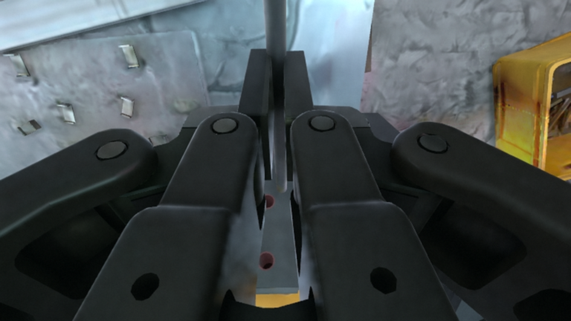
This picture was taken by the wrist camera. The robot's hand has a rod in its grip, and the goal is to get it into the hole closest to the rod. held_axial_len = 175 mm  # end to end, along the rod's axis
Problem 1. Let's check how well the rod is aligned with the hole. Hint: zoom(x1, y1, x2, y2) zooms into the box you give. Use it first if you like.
zoom(220, 150, 320, 250)
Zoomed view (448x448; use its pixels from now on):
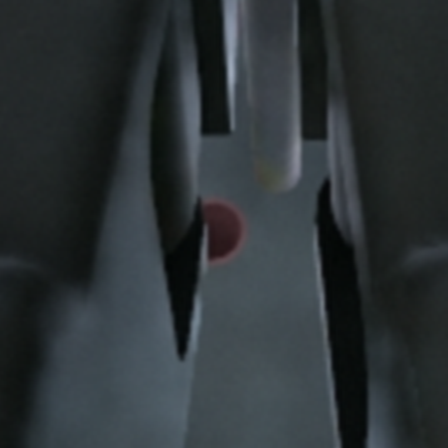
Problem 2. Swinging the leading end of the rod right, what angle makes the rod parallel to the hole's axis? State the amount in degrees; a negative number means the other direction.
0
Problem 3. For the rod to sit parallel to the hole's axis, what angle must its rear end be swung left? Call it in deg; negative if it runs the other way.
0
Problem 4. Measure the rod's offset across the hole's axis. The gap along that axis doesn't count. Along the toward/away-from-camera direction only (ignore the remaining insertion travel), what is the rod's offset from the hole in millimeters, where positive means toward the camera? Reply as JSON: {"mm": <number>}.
{"mm": -2}
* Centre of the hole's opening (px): (212, 231)
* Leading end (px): (277, 174)
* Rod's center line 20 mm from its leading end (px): (274, 95)
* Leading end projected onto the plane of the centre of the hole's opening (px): (279, 210)
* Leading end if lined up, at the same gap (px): (206, 195)
